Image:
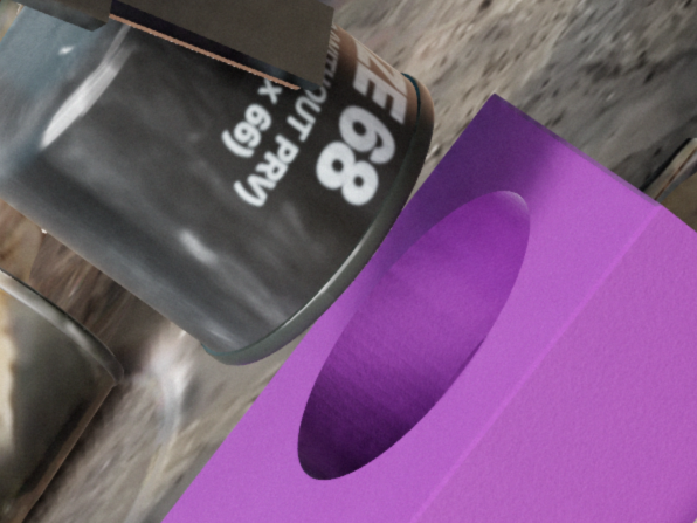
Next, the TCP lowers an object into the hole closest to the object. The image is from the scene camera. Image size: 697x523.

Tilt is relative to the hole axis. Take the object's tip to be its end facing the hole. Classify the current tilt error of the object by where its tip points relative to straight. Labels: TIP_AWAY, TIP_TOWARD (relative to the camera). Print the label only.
TIP_AWAY
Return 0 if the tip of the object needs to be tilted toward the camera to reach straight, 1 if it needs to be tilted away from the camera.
0
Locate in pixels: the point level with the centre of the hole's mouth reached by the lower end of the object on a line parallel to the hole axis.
[425, 303]
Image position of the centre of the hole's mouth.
[411, 334]
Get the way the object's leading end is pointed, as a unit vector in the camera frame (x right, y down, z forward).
[0.76, 0.54, 0.37]
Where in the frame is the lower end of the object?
[326, 227]
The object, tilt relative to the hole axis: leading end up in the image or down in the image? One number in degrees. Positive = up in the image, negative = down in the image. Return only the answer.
0.7
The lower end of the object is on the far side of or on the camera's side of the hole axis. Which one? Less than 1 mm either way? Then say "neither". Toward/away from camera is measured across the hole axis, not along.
Far side
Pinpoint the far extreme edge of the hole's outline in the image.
[365, 298]
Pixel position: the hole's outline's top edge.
[517, 194]
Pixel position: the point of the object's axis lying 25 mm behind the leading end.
[229, 155]
